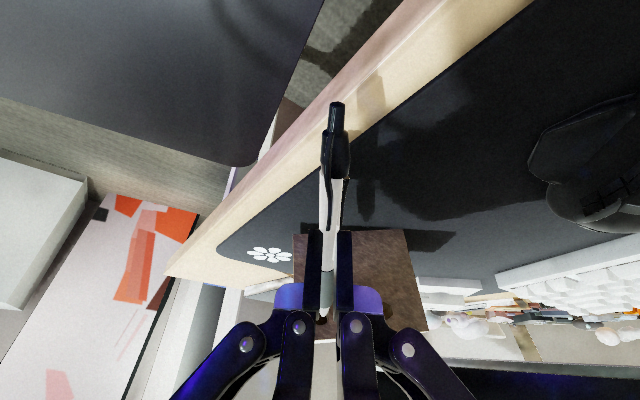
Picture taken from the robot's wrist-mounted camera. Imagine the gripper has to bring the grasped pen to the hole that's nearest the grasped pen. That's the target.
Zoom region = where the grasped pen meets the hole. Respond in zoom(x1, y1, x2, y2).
zoom(280, 240, 380, 340)
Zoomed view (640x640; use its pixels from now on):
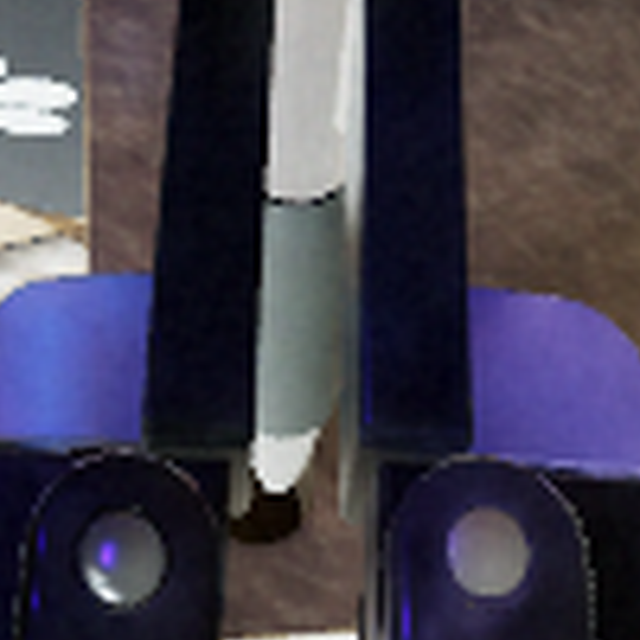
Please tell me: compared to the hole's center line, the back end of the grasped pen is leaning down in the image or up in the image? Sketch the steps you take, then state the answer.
Leading end at (277, 475)
50 mm back along its center line: (298, 192)
If it were straight, that would be at (303, 391)
The difference has a component of 207.4 px up in the image
At about 12.06 px/mm, that's 207.4 / 12.06 = 17.2 mm
Its back end leans asin(17.2 / 50) = 20° that way, so its leading end points down in the image
Answer: Up
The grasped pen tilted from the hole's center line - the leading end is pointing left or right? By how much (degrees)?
0°
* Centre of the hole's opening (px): (259, 483)
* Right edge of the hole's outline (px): (316, 483)
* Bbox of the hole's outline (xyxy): [202, 422, 316, 545]
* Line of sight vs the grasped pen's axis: 27°
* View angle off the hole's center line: 7°
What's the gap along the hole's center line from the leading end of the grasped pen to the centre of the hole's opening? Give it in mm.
Unclear from nearly end-on: probably 0 to 16 mm. A side view would help.
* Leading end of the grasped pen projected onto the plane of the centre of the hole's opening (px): (274, 485)
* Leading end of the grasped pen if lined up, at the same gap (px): (261, 473)
